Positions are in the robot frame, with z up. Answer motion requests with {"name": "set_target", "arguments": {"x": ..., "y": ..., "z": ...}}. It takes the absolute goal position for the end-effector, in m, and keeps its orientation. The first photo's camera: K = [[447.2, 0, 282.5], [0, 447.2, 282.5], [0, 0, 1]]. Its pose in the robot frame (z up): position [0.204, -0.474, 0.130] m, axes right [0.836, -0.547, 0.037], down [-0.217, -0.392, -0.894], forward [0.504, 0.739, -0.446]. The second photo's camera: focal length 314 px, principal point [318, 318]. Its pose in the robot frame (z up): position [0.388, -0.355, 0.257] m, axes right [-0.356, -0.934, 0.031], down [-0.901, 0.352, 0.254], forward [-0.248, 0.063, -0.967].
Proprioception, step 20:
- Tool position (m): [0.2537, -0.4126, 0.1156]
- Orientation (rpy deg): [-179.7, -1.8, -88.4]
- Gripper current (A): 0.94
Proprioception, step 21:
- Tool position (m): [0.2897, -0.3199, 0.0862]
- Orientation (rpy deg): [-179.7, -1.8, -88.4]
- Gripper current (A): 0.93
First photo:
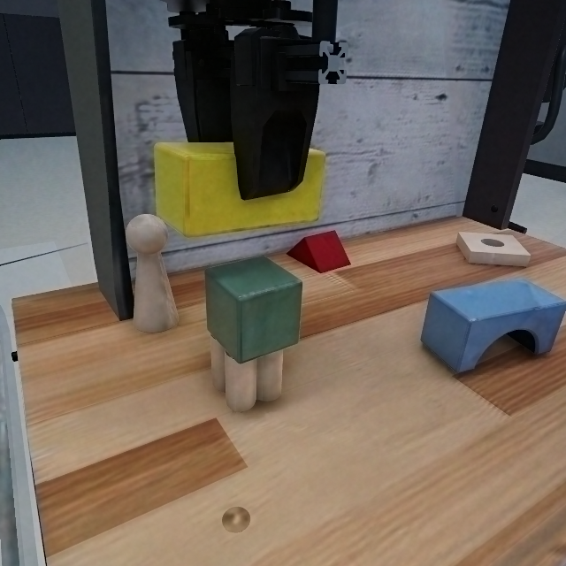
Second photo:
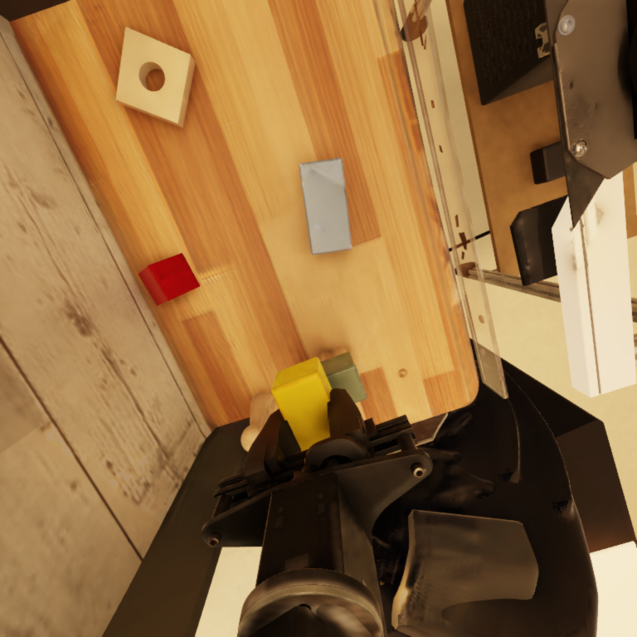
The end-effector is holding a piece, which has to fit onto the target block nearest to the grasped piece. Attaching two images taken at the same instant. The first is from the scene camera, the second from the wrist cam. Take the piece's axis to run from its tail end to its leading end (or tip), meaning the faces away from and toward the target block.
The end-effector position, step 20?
[0.2537, -0.4126, 0.1156]

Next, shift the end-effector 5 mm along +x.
{"name": "set_target", "arguments": {"x": 0.2947, "y": -0.3199, "z": 0.0862}}

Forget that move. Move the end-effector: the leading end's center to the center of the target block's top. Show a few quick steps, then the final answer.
Now at [0.2897, -0.3199, 0.0862]
Move by [-0.0051, -0.0192, -0.0149]
x: 0.2897 - 0.0051 = 0.2846
y: -0.3199 - 0.0192 = -0.3391
z: 0.0862 - 0.0149 = 0.0713
Final answer: {"name": "set_target", "arguments": {"x": 0.2846, "y": -0.3391, "z": 0.0713}}
